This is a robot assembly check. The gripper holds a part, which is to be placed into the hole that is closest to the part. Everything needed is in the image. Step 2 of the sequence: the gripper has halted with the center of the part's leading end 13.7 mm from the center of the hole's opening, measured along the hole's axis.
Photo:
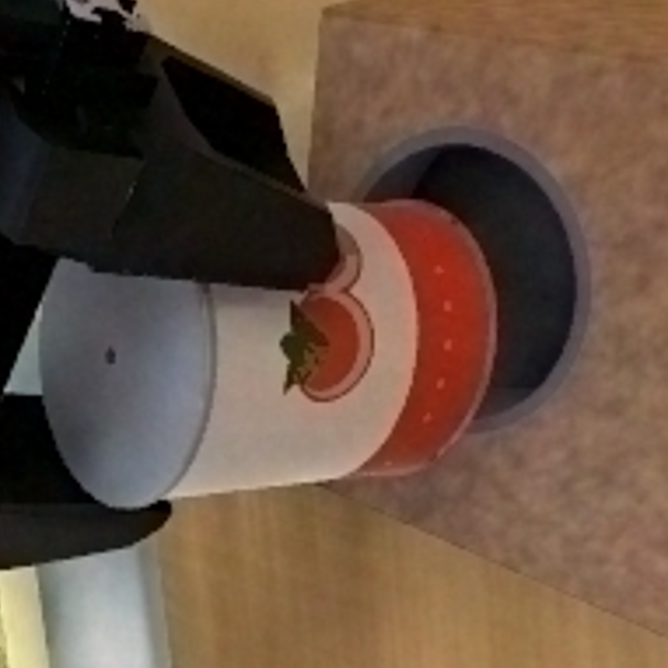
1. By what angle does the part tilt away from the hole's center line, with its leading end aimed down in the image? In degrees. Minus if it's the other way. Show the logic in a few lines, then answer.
Leading end at (390, 343)
50 mm back along its center line: (160, 354)
If it were straight, that would be at (193, 443)
The difference has a component of 95.1 px up in the image
At about 6.5 px/mm, that's 95.1 / 6.5 = 14.6 mm
Its rear end leans asin(14.6 / 50) = 17° that way, so its leading end points down in the image
=> 17
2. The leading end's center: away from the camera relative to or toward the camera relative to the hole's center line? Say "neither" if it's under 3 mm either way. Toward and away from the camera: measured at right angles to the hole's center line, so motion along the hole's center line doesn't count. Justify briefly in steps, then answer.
Leading end at (390, 343), hole at (450, 289)
Gap along the axis ≈ 13.7 mm
Pushed straight in, it lands at (437, 319)
Its miss has a component of 23.5 px away from the camera
Scale that way ≈ 4.83 px/mm
Offset = 23.5 / 4.83 = 4.9 mm
=> Away
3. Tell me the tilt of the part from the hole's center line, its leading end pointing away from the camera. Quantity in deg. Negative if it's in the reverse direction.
-1
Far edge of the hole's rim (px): (356, 338)
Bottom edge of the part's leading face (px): (414, 472)
